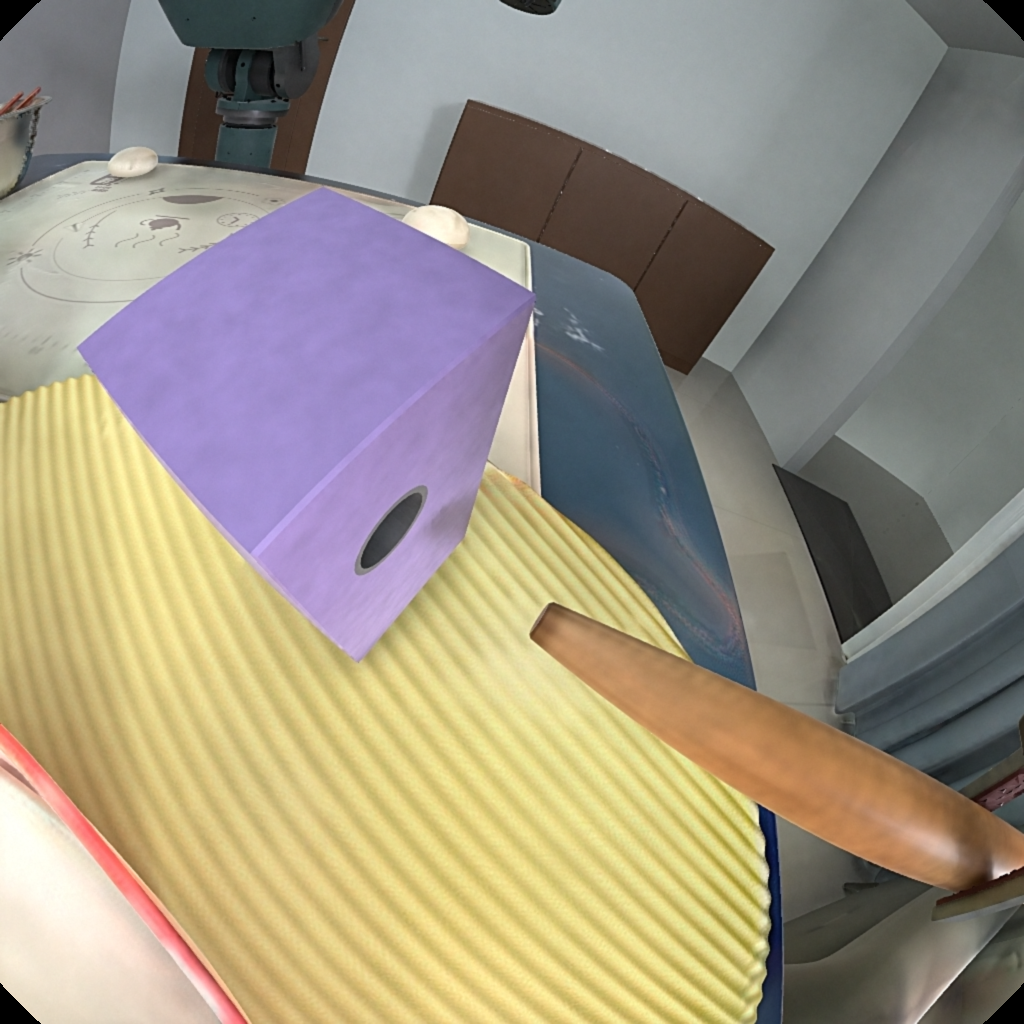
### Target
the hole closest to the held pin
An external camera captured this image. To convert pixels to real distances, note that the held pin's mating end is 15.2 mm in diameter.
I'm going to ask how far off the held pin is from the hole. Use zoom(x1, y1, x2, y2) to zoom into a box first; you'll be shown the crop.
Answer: zoom(250, 360, 770, 880)
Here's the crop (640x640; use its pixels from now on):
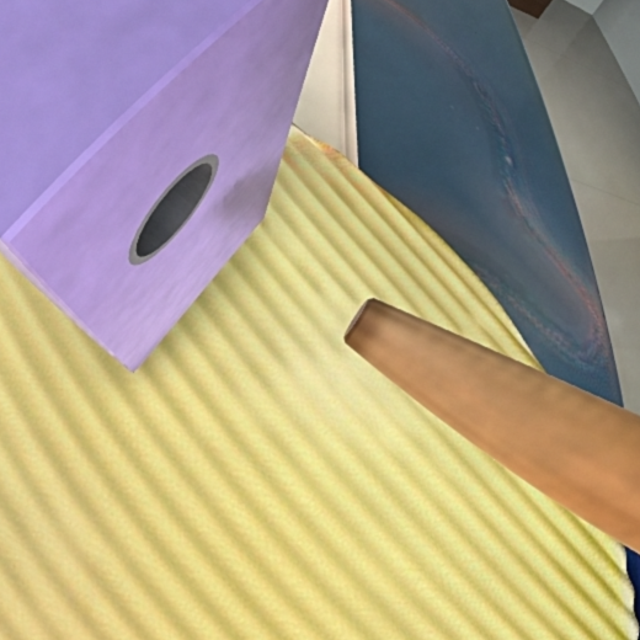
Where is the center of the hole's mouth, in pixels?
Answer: (175, 210)
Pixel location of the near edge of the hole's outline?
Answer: (160, 200)
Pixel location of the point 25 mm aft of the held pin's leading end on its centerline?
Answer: (491, 399)
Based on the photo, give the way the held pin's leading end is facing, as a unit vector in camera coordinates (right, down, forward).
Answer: [-0.84, -0.53, 0.07]
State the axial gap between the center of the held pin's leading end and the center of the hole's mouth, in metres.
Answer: 0.0301
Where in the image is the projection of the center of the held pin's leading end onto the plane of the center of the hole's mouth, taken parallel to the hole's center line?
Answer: (197, 198)
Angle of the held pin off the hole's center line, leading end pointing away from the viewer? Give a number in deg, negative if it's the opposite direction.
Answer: -0.8
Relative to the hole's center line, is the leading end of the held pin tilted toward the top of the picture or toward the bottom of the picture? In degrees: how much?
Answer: 4.4 degrees down
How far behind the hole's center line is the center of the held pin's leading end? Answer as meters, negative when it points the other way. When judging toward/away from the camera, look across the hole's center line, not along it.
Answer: 0.0060
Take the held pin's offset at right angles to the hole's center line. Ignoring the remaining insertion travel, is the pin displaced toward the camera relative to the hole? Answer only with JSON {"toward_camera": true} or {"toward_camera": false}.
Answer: {"toward_camera": false}
